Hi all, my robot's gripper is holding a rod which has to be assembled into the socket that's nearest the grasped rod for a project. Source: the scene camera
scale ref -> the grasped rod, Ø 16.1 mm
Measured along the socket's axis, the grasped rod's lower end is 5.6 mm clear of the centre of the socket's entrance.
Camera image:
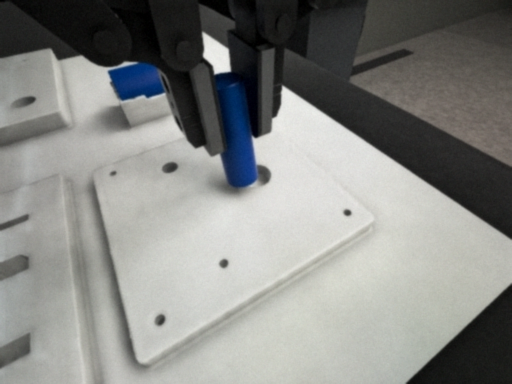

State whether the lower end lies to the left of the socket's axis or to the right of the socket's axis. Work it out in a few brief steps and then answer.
Lower end at (242, 177), socket at (255, 175)
Gap along the axis ≈ 5.6 mm
Pushed straight in, it lands at (243, 184)
Its miss has a component of 12.6 px to the left
Scale that way ≈ 1.87 px/mm
Offset = 12.6 / 1.87 = 6.7 mm
Final answer: Left
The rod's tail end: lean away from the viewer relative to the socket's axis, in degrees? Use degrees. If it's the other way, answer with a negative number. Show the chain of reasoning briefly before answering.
If it were straight, the rod would be seen about 45° from end-on
It's seen about 50° from end-on
Its tail end leans 50 - 45 = 5° away from the viewer, so its lower end points toward the viewer
Final answer: 5
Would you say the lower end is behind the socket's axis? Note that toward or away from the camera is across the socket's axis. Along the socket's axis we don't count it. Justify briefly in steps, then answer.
Lower end at (242, 177), socket at (255, 175)
Gap along the axis ≈ 5.6 mm
Pushed straight in, it lands at (243, 184)
Its miss has a component of 8.7 px toward the viewer
Scale that way ≈ 1.33 px/mm
Offset = 8.7 / 1.33 = 6.5 mm
Final answer: No
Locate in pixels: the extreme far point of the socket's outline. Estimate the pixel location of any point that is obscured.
(253, 164)
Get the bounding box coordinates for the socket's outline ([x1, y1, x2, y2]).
[239, 164, 270, 186]
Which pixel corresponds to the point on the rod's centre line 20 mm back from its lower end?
(235, 144)
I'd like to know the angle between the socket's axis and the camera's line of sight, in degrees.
46
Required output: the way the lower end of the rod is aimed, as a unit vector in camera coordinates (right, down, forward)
[0.12, 0.72, 0.69]
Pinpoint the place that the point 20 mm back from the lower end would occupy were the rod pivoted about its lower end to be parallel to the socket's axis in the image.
(238, 146)
